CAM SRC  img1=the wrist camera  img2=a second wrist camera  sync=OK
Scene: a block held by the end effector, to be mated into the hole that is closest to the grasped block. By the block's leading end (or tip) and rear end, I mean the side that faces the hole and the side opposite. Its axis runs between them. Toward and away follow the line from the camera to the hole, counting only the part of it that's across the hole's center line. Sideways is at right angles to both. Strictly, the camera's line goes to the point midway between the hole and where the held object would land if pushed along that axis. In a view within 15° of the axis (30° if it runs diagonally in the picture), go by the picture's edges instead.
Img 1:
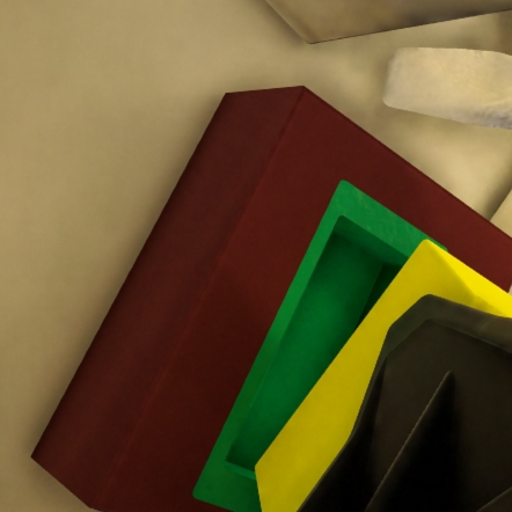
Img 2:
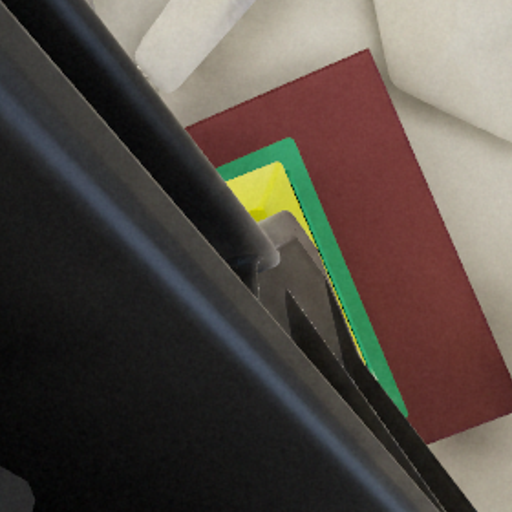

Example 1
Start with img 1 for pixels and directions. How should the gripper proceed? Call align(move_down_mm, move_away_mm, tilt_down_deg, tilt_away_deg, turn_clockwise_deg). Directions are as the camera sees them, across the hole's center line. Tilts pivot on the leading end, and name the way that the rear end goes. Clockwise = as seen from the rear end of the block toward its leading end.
align(-1.0, 1.2, -21, 17, -2)
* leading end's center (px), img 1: (393, 384)
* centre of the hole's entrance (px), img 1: (334, 360)
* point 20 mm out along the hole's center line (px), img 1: (386, 377)
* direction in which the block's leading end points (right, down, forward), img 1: [-0.29, -0.26, 0.92]
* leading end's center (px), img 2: (269, 307)
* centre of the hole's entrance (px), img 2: (277, 303)
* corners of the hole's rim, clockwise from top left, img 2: (176, 216), (289, 168), (383, 394), (265, 439)
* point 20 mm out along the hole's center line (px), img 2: (273, 300)
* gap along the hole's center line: 24.4 mm
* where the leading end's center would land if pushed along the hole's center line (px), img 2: (275, 309)
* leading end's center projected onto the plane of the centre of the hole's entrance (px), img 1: (328, 363)
